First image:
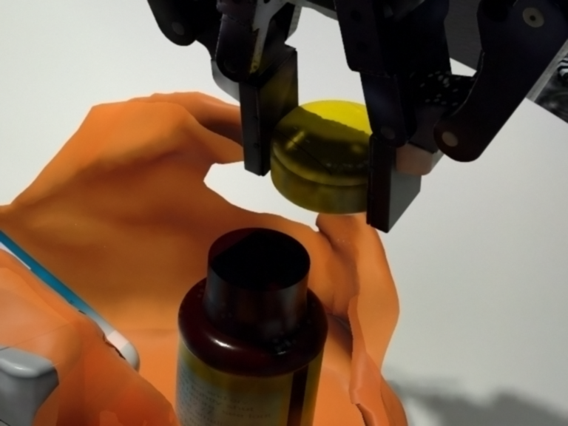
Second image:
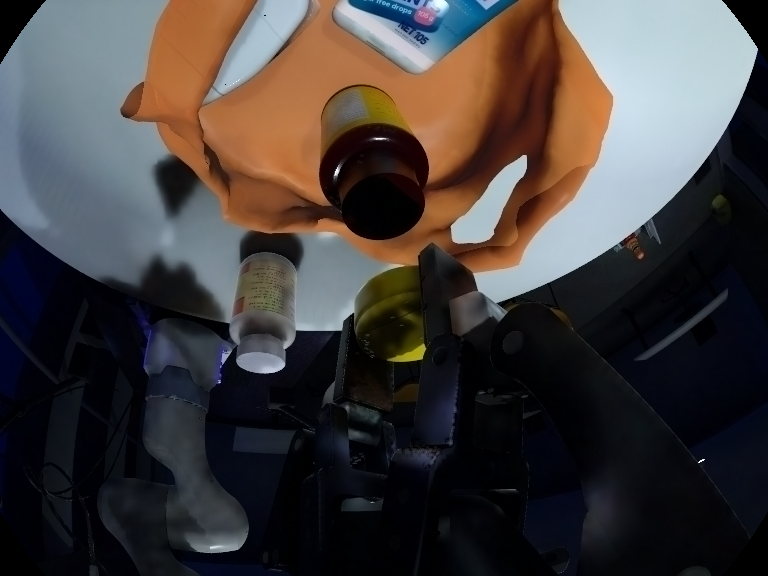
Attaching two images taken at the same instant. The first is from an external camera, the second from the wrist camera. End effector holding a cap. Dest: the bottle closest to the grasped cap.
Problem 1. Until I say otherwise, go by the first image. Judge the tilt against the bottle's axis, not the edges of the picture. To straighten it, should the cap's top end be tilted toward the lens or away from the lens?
Away from the lens, 3 degrees.
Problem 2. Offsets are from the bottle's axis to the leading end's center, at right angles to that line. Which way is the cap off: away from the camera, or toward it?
away
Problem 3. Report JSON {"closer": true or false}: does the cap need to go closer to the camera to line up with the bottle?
{"closer": true}
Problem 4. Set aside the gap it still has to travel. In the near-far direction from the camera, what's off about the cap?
It's too far from the camera.
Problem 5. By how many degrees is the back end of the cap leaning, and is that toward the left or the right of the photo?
2°, toward the left.
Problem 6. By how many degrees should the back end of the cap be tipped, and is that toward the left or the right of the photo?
2°, toward the right.
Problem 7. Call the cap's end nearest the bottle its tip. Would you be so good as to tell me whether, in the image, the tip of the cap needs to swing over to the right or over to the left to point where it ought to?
It needs to swing 2° over to the left.
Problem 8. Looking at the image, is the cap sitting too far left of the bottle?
No
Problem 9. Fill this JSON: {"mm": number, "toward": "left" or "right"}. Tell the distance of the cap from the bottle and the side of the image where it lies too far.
{"mm": 20, "toward": "right"}
